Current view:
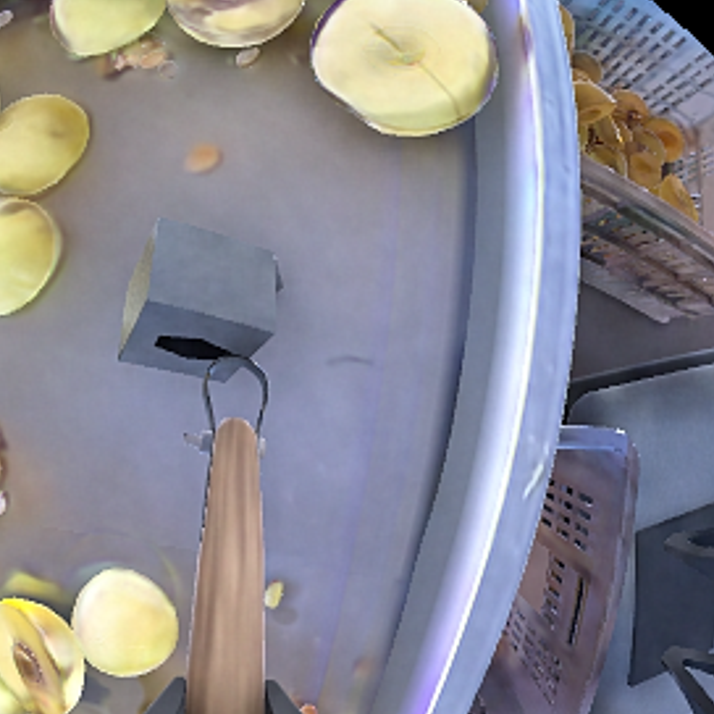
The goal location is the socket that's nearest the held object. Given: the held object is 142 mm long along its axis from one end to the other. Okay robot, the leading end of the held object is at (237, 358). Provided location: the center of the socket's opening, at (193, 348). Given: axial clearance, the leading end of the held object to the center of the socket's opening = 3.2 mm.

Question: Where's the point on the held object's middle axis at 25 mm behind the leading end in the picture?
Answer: (234, 429)

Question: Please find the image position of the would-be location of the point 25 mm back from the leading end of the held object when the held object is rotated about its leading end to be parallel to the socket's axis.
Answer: (235, 434)

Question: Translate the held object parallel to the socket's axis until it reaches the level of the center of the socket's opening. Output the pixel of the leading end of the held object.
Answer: (237, 349)

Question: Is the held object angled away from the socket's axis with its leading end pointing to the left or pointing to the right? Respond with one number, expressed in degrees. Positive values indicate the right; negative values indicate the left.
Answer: 1

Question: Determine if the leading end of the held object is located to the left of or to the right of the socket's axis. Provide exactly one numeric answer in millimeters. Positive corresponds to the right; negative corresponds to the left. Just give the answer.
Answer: 13

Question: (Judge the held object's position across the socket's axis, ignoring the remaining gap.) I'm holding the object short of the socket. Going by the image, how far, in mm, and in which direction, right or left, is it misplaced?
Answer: 13 mm, right

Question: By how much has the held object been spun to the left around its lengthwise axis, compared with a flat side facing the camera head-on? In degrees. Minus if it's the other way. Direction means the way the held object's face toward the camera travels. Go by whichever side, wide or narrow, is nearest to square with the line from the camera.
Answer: -10

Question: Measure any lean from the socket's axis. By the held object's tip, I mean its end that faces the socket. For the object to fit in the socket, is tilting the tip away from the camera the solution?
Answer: No

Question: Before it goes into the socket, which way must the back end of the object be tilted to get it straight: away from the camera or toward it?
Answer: The back end must be tilted 8° away from the camera.
